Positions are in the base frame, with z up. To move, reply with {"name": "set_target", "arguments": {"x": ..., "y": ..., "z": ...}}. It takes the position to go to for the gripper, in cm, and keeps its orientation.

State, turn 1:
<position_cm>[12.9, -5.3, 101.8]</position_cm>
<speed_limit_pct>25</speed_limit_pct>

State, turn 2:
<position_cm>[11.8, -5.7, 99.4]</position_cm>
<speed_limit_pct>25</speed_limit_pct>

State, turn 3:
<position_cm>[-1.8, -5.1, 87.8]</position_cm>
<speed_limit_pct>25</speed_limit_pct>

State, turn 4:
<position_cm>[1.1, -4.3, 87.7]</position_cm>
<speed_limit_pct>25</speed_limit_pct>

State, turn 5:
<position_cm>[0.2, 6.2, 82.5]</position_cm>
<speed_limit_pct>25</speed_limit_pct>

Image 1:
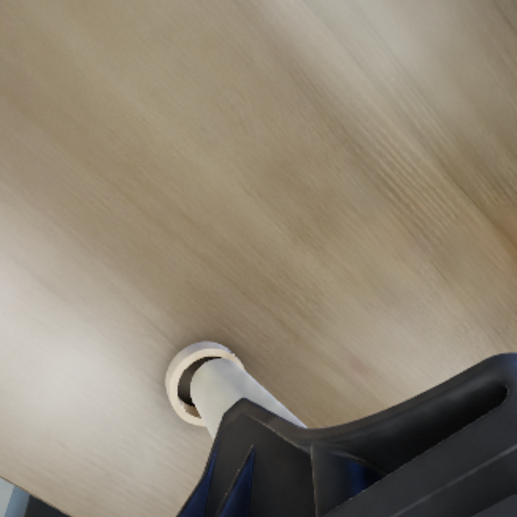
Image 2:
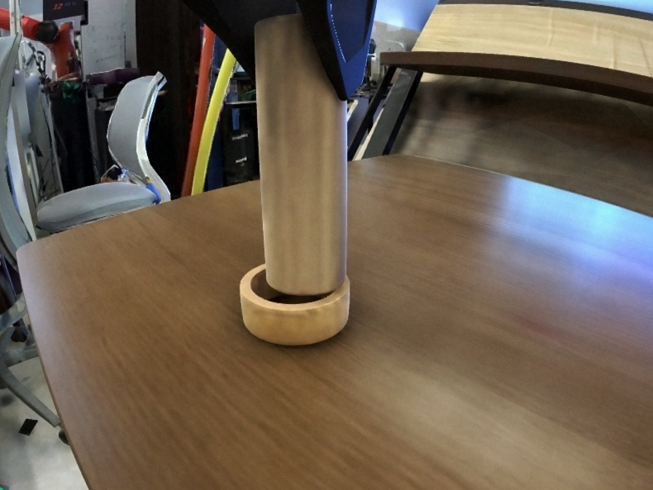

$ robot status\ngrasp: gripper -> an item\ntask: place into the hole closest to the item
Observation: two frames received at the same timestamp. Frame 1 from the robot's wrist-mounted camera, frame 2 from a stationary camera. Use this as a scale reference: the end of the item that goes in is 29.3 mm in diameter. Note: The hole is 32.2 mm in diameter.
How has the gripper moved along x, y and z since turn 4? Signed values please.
[-0.9, 10.5, -5.2]

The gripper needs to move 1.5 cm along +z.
{"name": "set_target", "arguments": {"x": 0.2, "y": 6.2, "z": 84.0}}

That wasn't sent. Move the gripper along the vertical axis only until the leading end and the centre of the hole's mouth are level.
{"name": "set_target", "arguments": {"x": 0.2, "y": 6.2, "z": 82.4}}
